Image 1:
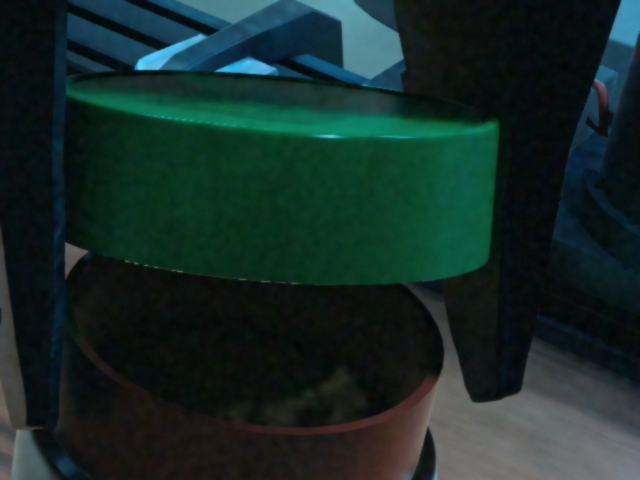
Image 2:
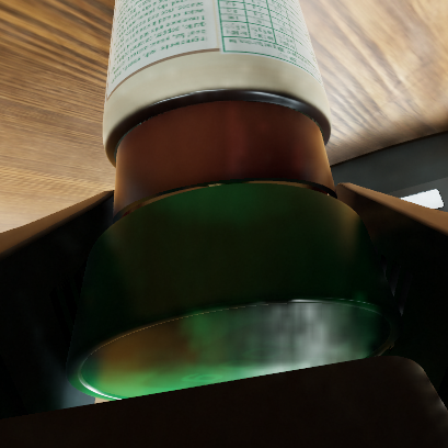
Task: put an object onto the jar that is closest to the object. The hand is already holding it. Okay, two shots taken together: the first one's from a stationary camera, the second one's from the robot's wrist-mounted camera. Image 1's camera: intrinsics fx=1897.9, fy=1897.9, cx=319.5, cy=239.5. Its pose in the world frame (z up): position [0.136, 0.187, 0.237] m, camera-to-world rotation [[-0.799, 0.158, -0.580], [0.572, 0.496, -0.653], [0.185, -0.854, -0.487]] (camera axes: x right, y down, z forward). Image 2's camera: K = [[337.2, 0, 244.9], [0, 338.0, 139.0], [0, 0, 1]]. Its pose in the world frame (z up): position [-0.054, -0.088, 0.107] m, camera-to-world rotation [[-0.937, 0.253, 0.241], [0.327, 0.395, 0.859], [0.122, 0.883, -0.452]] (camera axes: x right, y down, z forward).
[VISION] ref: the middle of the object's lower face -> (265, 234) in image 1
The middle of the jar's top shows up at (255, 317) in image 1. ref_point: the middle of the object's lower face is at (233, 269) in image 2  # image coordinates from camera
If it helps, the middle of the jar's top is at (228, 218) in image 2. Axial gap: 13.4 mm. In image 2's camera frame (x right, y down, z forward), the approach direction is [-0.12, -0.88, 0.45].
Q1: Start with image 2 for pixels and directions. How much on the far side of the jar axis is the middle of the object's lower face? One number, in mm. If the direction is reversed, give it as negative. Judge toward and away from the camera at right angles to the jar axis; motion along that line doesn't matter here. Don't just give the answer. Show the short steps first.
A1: Image 2: leading end at (233, 269), jar at (228, 218)
Image 1: leading end at (265, 234), jar at (255, 317)
Let g be the gap along the axis, d the offset away from image 2's camera, and s the offset to the right in image 2
s ≈ -0.1 mm
In image 2 it looks 12.4 mm out along the axis: 0.97 g + 0.24 d = 12.4
In image 1 it looks 12.6 mm out along the axis: 0.85 g - 0.5 d + 0.18 s = 12.6
Solving: g = 13.4 mm, d = -2.5 mm
=> -2.5
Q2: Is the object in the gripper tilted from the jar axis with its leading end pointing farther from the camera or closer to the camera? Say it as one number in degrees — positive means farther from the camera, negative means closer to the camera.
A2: 19
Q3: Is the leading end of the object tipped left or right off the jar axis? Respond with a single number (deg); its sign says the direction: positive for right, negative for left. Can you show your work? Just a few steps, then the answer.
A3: Leading end at (233, 269)
20 mm back along its center line: (242, 363)
If it were straight, that would be at (242, 365)
The difference has a component of 0.2 px left
At about 4.7 px/mm, that's 0.2 / 4.7 = 0.0 mm
Its tail end leans asin(0.0 / 20) = 0° that way
=> 0
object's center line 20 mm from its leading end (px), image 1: (276, 102)
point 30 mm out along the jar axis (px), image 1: (290, 145)
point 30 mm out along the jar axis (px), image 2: (241, 346)
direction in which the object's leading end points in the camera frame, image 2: [-0.12, -0.68, 0.72]
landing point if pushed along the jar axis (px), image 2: (228, 216)
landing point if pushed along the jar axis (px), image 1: (250, 309)
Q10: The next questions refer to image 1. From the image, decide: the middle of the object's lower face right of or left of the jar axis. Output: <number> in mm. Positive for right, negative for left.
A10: -0.9
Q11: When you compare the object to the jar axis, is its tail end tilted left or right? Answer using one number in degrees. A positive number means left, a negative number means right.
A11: 7
